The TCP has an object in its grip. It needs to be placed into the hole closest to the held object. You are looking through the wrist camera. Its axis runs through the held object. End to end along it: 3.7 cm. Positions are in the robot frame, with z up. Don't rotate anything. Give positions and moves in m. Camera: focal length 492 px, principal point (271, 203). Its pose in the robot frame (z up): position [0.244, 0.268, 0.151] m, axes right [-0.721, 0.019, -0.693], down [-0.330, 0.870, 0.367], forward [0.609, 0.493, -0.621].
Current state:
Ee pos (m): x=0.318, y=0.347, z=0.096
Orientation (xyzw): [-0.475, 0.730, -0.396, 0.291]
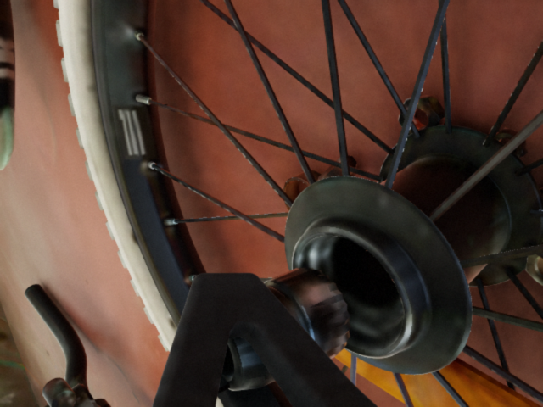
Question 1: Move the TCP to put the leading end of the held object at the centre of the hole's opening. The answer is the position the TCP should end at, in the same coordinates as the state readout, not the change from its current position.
x=0.315, y=0.345, z=0.090
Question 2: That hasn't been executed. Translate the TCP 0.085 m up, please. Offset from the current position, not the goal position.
x=0.000, y=0.000, z=0.085
